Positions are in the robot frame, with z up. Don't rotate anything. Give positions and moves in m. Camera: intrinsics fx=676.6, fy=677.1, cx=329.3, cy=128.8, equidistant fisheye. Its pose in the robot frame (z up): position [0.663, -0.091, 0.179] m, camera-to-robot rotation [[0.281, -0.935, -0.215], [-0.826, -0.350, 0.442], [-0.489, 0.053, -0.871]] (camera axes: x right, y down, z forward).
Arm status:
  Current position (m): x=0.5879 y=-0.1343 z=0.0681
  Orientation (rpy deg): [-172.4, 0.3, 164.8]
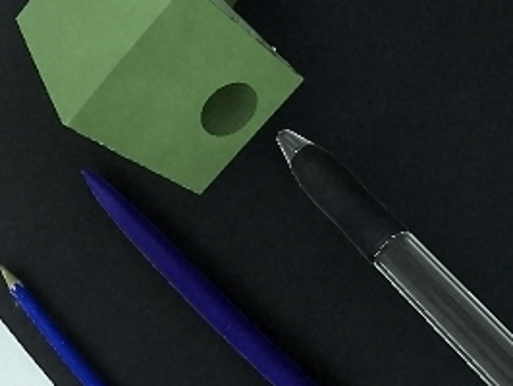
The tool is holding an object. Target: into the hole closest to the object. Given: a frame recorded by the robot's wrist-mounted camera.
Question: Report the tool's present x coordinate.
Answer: 0.5879 m

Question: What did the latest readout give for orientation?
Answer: [-172.4, 0.3, 164.8]

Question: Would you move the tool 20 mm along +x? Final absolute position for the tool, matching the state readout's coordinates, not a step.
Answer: x=0.6079 y=-0.1343 z=0.0681

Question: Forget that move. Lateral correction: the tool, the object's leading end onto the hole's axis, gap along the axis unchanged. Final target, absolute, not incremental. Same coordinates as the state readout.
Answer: x=0.5855 y=-0.1317 z=0.0742
